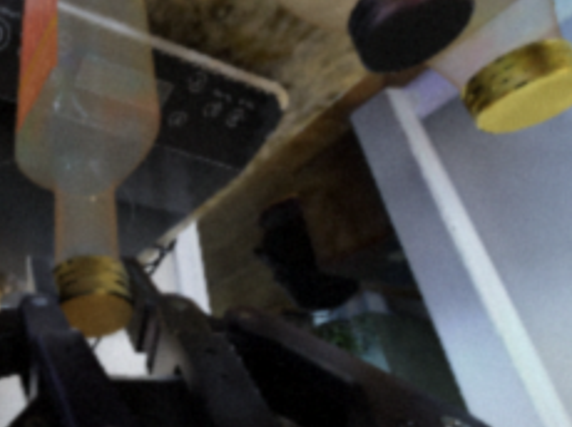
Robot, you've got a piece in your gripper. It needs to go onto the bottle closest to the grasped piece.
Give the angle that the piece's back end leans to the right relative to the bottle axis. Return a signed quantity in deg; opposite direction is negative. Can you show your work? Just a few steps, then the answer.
Leading end at [86, 281]
10 mm back along its center line: [89, 303]
If it were straight, that would be at [86, 306]
The difference has a component of 2.7 px to the right
At about 2.76 px/mm, that's 2.7 / 2.76 = 1.0 mm
Its back end leans asin(1.0 / 10) = 6° that way, so its leading end points to the left
Final answer: +6

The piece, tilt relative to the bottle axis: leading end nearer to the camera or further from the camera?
Further
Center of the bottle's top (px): [86, 268]
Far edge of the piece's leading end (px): [87, 304]
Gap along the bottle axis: 6.4 mm
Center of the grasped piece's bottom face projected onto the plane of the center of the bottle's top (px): [85, 266]
